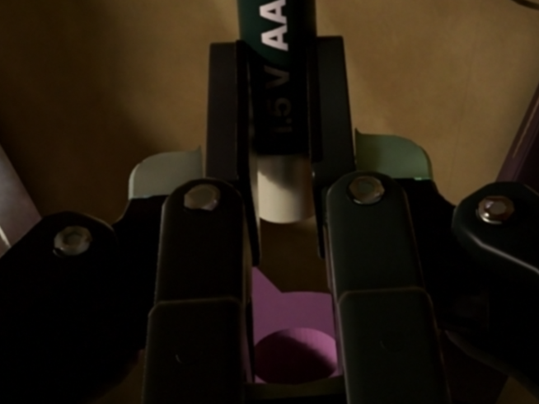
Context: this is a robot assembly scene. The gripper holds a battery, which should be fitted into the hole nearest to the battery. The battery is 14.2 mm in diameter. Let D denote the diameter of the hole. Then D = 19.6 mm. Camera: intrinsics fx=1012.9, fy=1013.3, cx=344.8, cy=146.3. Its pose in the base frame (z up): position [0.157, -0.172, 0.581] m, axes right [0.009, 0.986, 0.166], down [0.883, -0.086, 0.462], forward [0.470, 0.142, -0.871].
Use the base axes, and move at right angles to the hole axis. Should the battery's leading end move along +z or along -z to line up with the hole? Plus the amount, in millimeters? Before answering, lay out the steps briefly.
Move right ≈ -0.3 mm, along [-0.01, 1.00, 0.09]
Move farther from the camera ≈ -2.1 mm, along [0.00, 0.09, -1.00]
z: -0.3 × 0.09 + -2.1 × -1.0 = 2.1 mm
Answer: 2.1 mm +z
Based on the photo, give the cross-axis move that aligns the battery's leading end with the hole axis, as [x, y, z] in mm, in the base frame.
[0.0, -0.5, 2.0]
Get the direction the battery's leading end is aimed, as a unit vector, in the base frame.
[1.00, 0.01, 0.03]
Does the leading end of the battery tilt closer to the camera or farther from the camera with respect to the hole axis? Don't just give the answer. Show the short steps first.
If it were straight, the battery would be seen about 58° from end-on
It's seen about 60° from end-on
Its rear end leans 60 - 58 = 2° farther from the camera, so its leading end points closer to the camera
Answer: closer
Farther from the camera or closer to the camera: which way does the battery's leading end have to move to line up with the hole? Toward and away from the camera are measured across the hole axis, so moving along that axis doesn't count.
closer
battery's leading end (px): (288, 212)
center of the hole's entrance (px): (295, 356)
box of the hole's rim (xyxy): [249, 327, 341, 387]
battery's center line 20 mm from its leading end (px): (283, 121)
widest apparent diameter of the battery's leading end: 68 px
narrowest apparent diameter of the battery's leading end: 34 px
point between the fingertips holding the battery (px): (280, 83)
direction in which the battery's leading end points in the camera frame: [0.02, 0.89, 0.45]
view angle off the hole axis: 50°
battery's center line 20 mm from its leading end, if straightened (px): (283, 122)
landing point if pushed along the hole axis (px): (296, 350)
